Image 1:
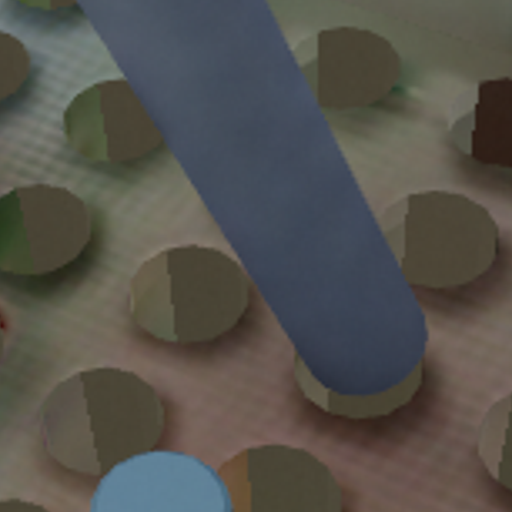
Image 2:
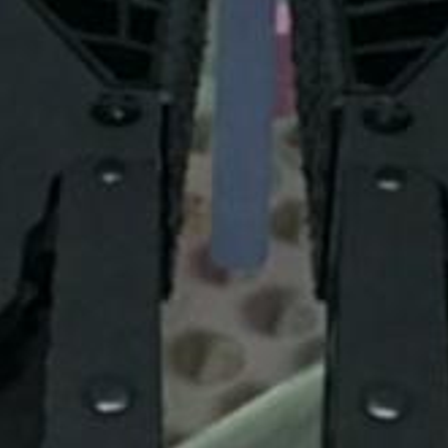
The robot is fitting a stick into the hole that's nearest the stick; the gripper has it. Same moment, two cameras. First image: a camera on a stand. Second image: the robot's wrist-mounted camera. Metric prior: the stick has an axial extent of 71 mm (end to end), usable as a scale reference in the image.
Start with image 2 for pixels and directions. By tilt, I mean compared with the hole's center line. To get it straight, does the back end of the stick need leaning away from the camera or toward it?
Toward the camera

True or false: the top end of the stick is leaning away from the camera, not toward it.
True
